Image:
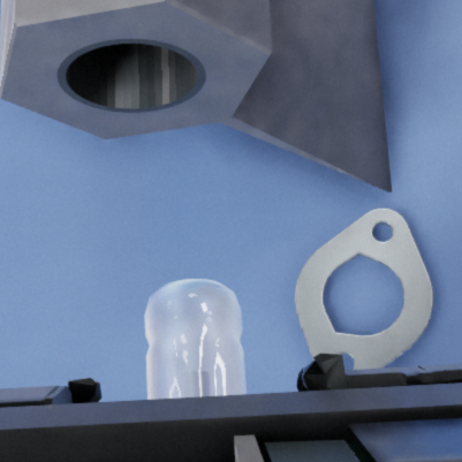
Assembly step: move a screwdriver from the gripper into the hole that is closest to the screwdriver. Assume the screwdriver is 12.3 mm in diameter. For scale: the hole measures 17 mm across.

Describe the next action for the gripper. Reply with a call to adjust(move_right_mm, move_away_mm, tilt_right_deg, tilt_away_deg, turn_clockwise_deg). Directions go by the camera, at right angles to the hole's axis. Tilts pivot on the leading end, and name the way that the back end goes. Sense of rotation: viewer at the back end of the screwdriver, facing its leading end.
adjust(-7.0, -6.9, -1, 0, 0)

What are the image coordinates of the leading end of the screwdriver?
(191,284)

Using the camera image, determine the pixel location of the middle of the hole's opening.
(131,77)

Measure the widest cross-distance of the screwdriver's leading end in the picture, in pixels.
78

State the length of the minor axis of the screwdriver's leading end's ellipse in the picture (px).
26

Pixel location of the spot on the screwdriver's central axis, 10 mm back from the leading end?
(195,358)

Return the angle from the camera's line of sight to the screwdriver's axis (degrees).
70.2

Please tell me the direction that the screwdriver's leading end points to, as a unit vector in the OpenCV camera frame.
[-0.06, -0.94, 0.34]

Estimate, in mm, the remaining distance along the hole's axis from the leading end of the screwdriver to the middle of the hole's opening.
26.2 mm

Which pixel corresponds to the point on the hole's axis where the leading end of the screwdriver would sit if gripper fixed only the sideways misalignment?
(134,266)

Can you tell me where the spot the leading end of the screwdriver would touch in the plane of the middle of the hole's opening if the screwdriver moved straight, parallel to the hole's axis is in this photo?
(185,102)

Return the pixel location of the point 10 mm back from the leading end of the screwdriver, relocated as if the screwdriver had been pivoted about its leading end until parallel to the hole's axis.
(194,359)
